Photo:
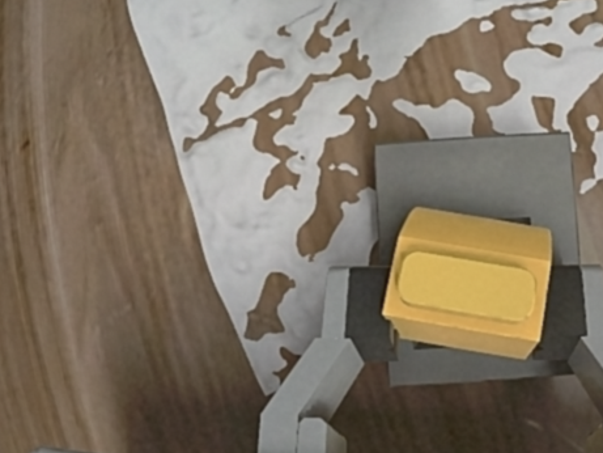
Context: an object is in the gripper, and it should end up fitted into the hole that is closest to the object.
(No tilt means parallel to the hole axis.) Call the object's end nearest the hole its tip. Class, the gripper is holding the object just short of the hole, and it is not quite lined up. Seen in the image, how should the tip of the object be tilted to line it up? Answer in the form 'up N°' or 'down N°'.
up 15°
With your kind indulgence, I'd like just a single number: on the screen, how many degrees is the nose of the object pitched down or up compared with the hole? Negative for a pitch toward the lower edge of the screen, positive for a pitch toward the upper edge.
-15°
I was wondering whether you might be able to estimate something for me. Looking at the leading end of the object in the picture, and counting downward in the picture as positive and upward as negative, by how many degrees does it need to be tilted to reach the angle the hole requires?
-15°
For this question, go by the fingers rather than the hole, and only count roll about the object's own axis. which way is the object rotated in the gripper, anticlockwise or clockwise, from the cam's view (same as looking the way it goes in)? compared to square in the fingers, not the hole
clockwise
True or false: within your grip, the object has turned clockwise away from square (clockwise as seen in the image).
True
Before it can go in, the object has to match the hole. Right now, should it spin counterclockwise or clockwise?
counterclockwise
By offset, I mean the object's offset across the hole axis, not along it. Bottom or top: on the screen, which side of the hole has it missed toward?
bottom
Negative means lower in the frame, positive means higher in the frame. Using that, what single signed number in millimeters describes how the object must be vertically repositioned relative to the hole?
+0.9 mm
